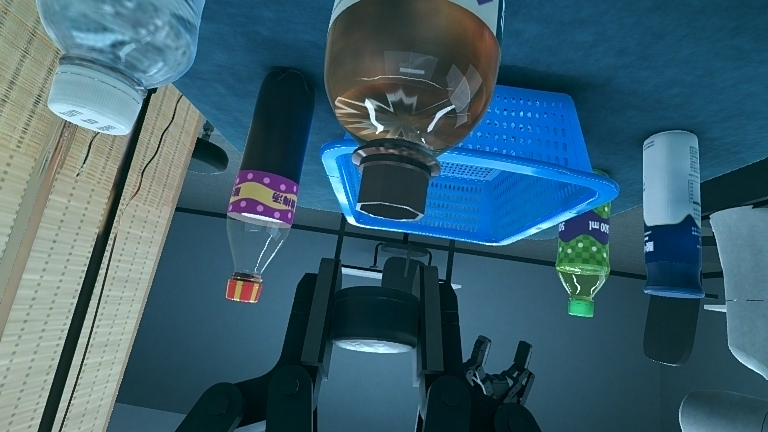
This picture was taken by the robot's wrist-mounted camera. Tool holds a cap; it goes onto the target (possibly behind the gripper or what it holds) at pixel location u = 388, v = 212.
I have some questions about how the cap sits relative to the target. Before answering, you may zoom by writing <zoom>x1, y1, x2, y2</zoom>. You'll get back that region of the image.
<zoom>290, 160, 510, 380</zoom>
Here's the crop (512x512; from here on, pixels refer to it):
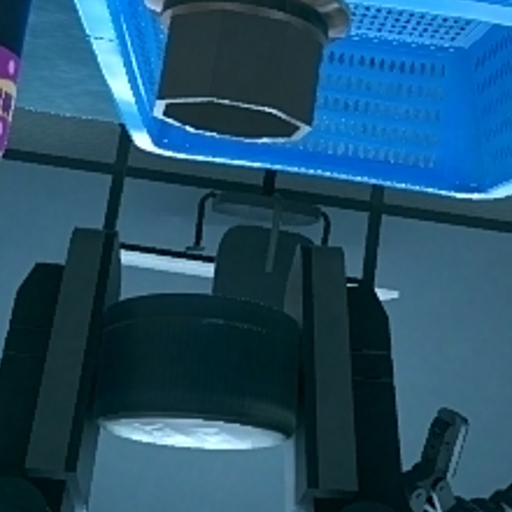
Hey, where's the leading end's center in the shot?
(201, 322)
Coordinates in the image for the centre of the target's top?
(229, 121)
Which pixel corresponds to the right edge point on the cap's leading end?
(299, 330)
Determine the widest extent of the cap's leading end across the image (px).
197
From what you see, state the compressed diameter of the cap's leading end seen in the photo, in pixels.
54
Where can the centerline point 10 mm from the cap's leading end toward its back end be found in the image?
(196, 389)
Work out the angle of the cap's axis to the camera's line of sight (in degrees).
75
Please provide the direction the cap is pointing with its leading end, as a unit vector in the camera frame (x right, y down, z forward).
[0.07, -0.88, 0.47]
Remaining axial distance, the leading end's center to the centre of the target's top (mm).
29.6 mm
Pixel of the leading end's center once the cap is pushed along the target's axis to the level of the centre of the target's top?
(230, 135)
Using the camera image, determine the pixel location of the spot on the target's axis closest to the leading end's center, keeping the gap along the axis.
(199, 321)
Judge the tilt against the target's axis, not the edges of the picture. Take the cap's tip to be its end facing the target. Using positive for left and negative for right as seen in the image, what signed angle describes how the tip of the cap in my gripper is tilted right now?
4°
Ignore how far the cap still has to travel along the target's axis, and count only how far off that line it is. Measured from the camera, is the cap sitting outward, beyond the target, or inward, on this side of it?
Outward
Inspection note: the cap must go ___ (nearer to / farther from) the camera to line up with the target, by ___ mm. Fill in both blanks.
Nearer to, 9.4 mm
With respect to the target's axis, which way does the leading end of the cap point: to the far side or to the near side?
Far side
